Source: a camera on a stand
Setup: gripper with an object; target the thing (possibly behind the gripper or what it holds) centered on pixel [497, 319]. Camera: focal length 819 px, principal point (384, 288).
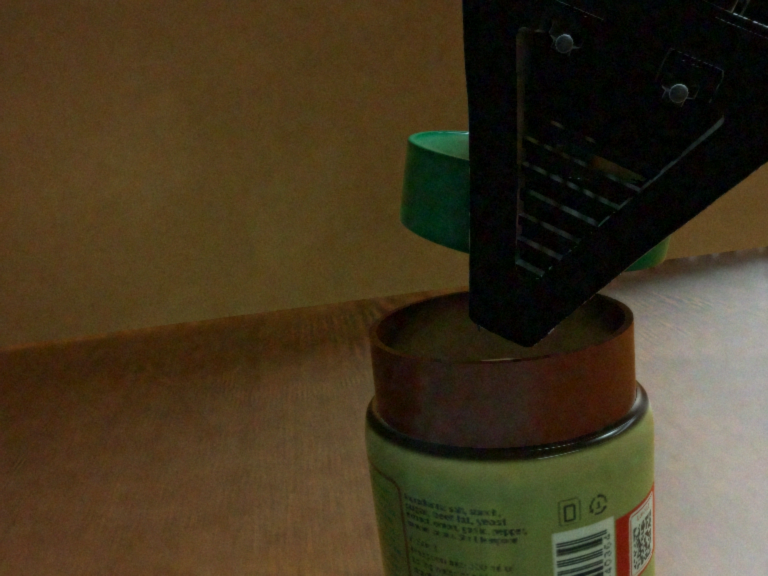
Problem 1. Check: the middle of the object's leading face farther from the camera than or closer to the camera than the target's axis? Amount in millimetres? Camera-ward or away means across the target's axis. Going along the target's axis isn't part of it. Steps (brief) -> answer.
Leading end at (529, 232), target at (497, 319)
Gap along the axis ≈ 14.5 mm
Pushed straight on, it lands at (533, 287)
Its miss has a component of 29.4 px farther from the camera
Scale that way ≈ 1.1 px/mm
Offset = 29.4 / 1.1 = 26.7 mm
So: 26.7 mm farther
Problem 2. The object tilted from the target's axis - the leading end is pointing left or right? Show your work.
Leading end at (529, 232)
10 mm back along its center line: (536, 193)
If it were straight, that would be at (527, 192)
The difference has a component of 9.0 px right
At about 4.09 px/mm, that's 9.0 / 4.09 = 2.2 mm
Its tail end leans asin(2.2 / 10) = 13° that way, so its leading end points left
So: left
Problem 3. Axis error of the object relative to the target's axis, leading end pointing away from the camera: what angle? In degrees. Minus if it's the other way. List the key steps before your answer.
Leading end at (529, 232)
10 mm back along its center line: (536, 193)
If it were straight, that would be at (527, 192)
The difference has a component of 0.3 px closer to the camera
At about 0.57 px/mm, that's 0.3 / 0.57 = 0.5 mm
Its tail end leans asin(0.5 / 10) = 3° that way, so its leading end points farther from the camera
So: 3
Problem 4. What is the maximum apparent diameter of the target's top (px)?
266
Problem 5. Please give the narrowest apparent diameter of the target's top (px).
76
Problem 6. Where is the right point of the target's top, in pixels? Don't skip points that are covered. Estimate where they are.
(633, 311)
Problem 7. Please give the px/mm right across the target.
4.5
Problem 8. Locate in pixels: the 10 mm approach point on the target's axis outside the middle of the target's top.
(494, 276)
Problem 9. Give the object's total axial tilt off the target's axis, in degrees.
13
